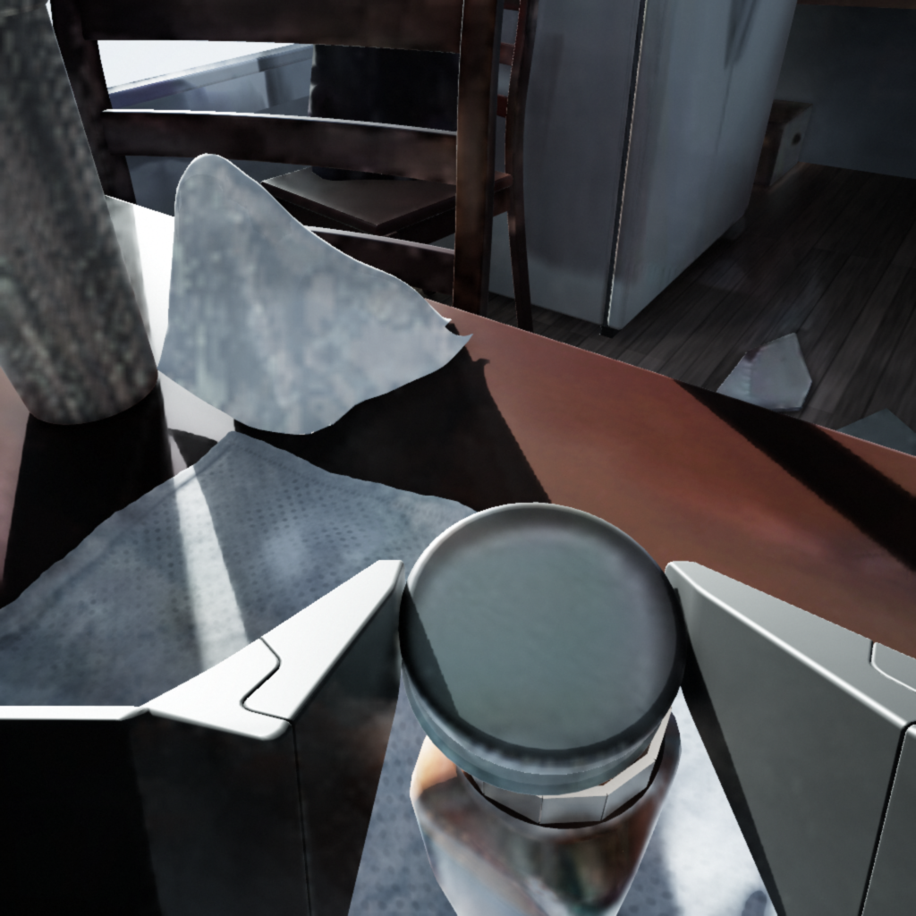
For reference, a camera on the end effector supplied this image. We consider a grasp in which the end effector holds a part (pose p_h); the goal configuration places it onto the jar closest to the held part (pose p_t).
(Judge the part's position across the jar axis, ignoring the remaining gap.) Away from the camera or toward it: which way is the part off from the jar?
away

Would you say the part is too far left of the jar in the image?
Yes

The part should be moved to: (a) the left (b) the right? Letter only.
b

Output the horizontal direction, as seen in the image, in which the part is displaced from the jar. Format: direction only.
left

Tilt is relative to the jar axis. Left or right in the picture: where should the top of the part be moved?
Left

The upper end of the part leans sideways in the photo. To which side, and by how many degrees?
Right, 3°

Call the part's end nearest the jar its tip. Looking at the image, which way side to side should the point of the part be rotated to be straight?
Right

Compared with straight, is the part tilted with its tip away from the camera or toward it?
It's tilted with its tip away from the camera.

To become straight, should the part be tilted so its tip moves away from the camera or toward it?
It should be tilted so its tip moves toward the camera.

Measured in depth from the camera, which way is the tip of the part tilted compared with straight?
Away from the camera
